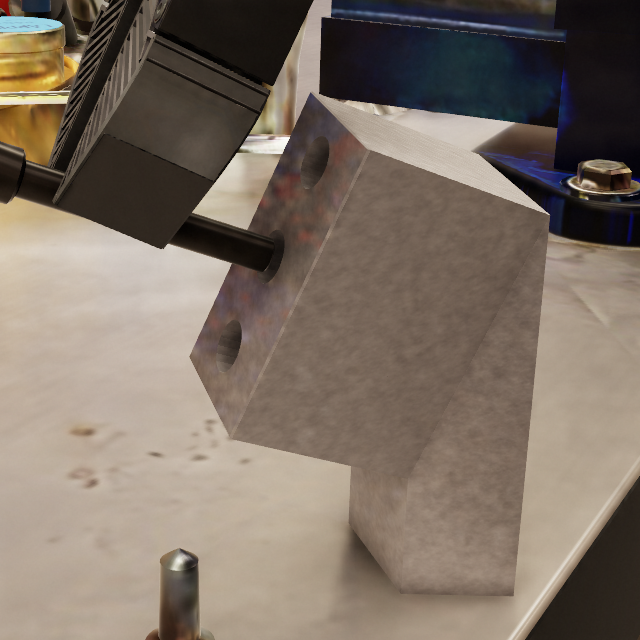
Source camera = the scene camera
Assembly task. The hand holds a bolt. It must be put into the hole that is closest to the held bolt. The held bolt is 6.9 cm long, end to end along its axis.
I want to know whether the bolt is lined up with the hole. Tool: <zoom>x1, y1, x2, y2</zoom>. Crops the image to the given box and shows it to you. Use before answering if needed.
<zoom>170, 180, 320, 330</zoom>
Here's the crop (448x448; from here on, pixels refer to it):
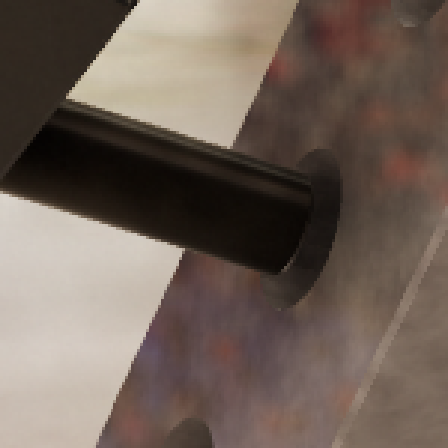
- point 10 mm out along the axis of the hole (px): [189, 194]
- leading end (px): [292, 225]
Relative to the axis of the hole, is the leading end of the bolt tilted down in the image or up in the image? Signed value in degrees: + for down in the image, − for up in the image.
0
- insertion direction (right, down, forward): [0.85, 0.24, 0.47]
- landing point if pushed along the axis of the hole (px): [300, 228]
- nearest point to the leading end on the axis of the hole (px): [292, 226]
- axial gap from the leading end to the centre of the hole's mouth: 0.8 mm
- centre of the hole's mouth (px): [300, 228]
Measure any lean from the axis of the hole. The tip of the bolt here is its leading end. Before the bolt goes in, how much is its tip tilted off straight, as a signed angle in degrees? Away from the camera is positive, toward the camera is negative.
-4°
